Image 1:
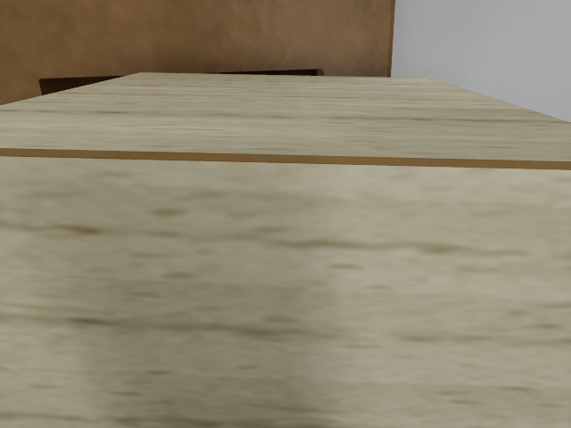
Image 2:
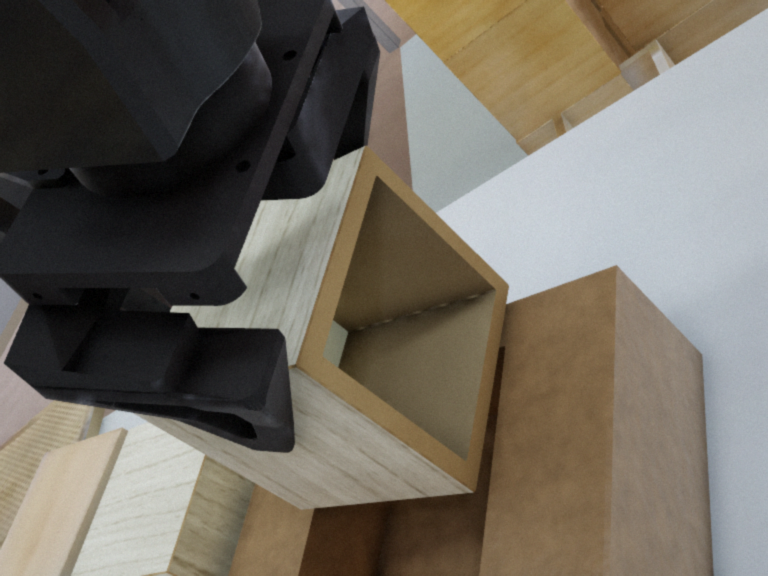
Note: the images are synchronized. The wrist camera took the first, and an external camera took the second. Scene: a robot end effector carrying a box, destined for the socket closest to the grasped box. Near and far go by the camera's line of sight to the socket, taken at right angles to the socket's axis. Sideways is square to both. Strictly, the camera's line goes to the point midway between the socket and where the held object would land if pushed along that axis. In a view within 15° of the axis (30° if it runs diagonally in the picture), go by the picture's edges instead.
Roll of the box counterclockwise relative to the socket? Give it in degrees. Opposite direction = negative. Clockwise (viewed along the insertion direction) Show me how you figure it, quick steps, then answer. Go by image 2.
Across its leading end, its midline runs from (381,502) to (425,308)
Matched to the socket, that would run from (385,501) to (421,310)
So it's rolled about 3° clockwise
Final answer: -3

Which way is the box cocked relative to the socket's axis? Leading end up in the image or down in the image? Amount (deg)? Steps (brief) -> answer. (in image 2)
Leading end at (404,398)
50 mm back along its center line: (315,331)
If it were straight, that would be at (311,332)
The difference has a component of 2.7 px up in the image
At about 2.86 px/mm, that's 2.7 / 2.86 = 0.9 mm
Its tail end leans asin(0.9 / 50) = 1° that way, so its leading end points down in the image
Final answer: 1° down

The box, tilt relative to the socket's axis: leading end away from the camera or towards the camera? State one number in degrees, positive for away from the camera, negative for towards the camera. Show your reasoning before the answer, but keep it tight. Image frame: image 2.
Leading end at (404,398)
50 mm back along its center line: (315,331)
If it were straight, that would be at (311,332)
The difference has a component of 2.8 px towards the camera
At about 1.39 px/mm, that's 2.8 / 1.39 = 2.0 mm
Its tail end leans asin(2.0 / 50) = 2° that way, so its leading end points away from the camera
Final answer: 2

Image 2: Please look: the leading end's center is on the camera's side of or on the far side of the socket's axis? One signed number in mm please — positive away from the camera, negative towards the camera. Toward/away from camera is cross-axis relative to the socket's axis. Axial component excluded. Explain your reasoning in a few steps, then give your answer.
Image 2: leading end at (404,398), socket at (398,474)
Image 1: leading end at (283,209), socket at (195,208)
Let g be the gap along the axis, d the offset away from image 2's camera, and s the offset downward in image 2
s ≈ -24.6 mm
In image 2 it looks 12.7 mm out along the axis: 0.78 g + 0.63 d + 0.03 s = 12.7
In image 1 it looks -14.8 mm out along the axis: 0.42 g - 0.91 d + 0.04 s = -14.8
Solving: g = 3.6 mm, d = 16.9 mm
Final answer: 16.9
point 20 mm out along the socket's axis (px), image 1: (179,232)
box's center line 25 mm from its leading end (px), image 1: (280,246)
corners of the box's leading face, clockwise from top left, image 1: (139,72), (433,77), (395,316), (169,309)
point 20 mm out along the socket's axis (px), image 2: (360,450)
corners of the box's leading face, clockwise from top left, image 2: (352,329), (510,284), (476,493), (301,510)
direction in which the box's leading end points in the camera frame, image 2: [0.64, 0.54, 0.55]
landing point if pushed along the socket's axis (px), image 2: (410,403)
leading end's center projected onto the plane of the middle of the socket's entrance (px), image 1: (283,205)

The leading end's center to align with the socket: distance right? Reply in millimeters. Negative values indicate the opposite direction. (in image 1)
-27.4
